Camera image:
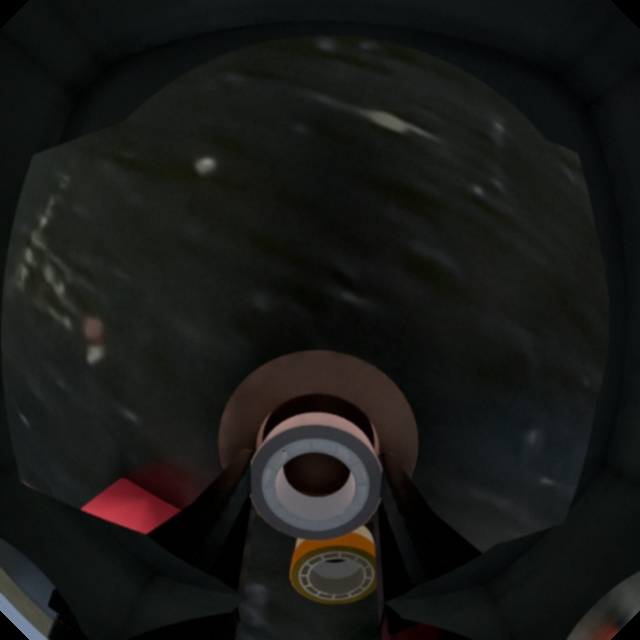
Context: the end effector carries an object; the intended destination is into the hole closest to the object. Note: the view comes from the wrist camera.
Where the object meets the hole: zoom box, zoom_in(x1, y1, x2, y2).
zoom_in(200, 350, 430, 580)
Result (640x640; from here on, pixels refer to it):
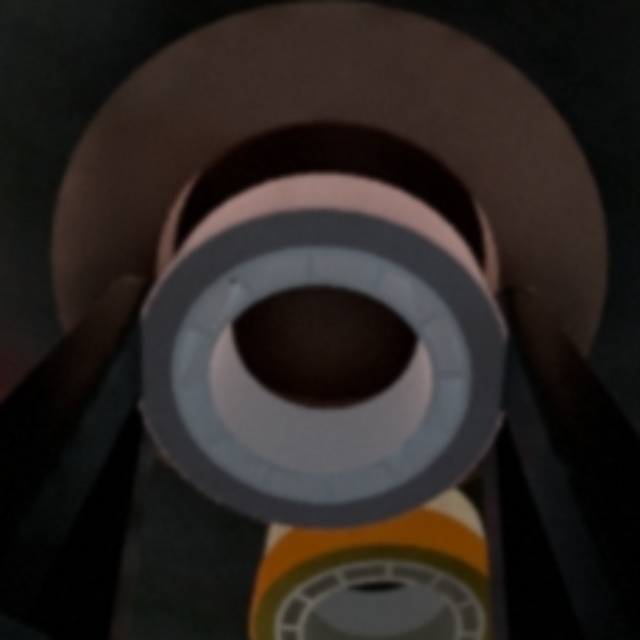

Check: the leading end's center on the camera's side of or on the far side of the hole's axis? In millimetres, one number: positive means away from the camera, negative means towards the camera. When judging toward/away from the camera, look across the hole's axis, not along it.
+6

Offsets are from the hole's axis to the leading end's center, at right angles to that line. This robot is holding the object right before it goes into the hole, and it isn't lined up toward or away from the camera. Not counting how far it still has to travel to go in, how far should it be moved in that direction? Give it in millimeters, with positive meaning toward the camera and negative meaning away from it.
+6 mm

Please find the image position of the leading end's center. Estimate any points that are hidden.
(325, 329)

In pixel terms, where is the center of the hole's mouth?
(326, 286)

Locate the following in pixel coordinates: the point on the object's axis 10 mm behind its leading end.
(322, 359)

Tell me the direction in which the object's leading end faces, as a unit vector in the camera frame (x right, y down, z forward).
[0.02, 0.11, 0.99]

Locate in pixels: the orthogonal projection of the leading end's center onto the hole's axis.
(326, 288)

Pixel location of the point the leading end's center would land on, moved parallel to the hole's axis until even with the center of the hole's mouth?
(325, 327)
